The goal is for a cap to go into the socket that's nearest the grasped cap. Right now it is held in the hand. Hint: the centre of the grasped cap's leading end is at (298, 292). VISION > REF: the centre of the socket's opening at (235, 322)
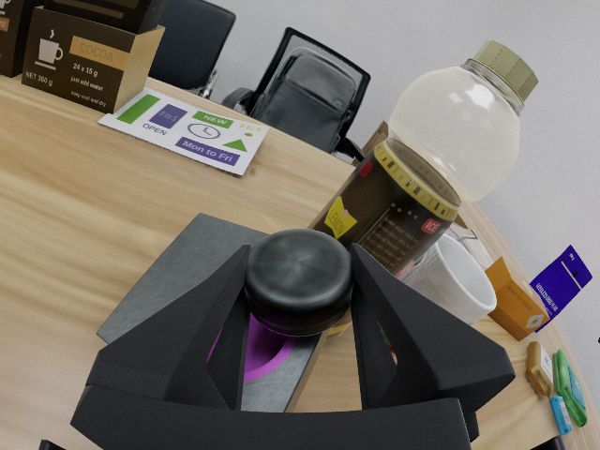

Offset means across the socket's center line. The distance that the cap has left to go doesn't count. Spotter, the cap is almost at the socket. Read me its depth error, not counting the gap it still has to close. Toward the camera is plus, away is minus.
-1 mm
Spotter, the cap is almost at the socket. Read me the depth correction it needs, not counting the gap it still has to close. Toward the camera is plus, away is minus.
+1 mm
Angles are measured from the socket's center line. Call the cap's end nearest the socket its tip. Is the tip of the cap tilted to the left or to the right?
The tip is tilted to the left.
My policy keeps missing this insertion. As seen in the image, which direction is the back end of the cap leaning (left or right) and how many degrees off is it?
Right, 2 degrees
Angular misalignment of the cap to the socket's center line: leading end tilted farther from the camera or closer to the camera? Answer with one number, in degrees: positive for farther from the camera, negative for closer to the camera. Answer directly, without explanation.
-4
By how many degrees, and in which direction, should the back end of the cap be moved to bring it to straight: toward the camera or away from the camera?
4°, toward the camera
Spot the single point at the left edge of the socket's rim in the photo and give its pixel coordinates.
(183, 331)
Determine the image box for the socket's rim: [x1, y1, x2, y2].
[183, 278, 289, 373]
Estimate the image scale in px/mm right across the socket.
2.3
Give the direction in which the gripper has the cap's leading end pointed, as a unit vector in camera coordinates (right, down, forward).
[0.01, 0.78, 0.63]
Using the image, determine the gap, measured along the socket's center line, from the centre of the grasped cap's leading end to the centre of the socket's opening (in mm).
11 mm
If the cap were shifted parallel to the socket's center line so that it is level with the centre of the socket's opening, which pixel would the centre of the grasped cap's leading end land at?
(299, 305)
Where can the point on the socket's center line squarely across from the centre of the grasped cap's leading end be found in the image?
(229, 309)
